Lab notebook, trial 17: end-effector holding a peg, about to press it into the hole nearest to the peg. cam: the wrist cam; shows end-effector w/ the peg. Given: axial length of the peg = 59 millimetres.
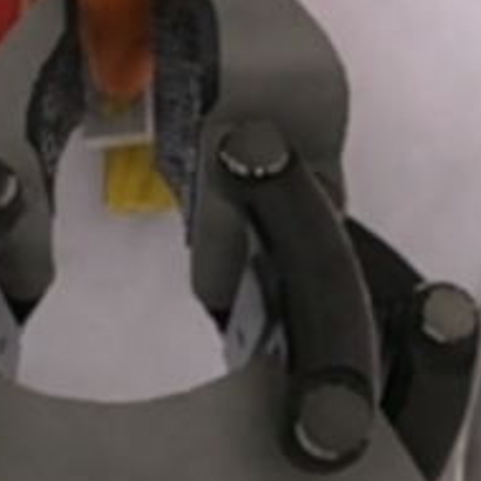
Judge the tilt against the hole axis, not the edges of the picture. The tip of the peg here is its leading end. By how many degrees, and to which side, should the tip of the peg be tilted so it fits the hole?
16° to the right
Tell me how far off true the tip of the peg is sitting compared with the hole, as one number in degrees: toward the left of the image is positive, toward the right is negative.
16°
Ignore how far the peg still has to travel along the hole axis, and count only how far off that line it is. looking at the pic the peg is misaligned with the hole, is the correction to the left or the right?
to the left
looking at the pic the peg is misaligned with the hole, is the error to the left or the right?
to the right
